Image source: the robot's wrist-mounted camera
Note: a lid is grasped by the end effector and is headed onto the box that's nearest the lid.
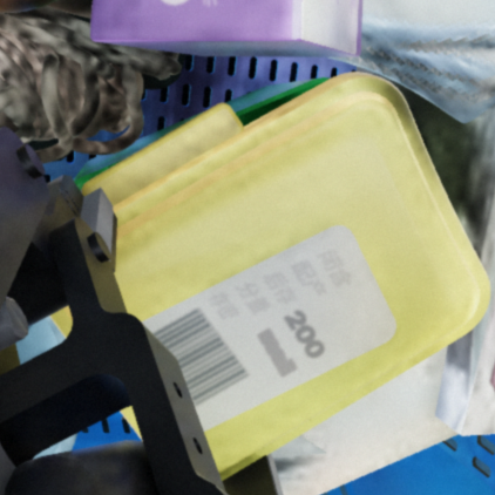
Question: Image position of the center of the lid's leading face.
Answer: (269, 272)
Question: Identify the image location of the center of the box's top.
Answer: (245, 241)
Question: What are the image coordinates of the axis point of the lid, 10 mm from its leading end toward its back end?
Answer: (280, 287)
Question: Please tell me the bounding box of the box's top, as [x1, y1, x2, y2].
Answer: [46, 65, 417, 404]
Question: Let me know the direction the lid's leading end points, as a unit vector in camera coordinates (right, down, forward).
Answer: [-0.25, -0.34, 0.91]
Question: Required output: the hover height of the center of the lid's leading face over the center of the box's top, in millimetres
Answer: 36.0
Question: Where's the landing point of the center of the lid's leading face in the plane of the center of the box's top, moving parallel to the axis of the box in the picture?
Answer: (241, 238)
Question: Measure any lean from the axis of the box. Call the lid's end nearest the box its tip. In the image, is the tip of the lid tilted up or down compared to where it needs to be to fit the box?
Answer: up
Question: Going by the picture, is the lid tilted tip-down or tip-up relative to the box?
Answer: tip-up
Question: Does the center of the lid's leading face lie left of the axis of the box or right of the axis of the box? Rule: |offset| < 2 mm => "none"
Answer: none
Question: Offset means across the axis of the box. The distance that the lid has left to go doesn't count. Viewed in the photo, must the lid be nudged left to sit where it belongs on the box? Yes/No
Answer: No
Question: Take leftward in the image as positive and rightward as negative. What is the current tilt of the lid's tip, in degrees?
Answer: 2°
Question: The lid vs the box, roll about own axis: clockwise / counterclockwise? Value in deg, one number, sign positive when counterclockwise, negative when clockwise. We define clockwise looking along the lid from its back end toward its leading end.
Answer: 8
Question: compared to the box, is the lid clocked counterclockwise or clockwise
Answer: counterclockwise
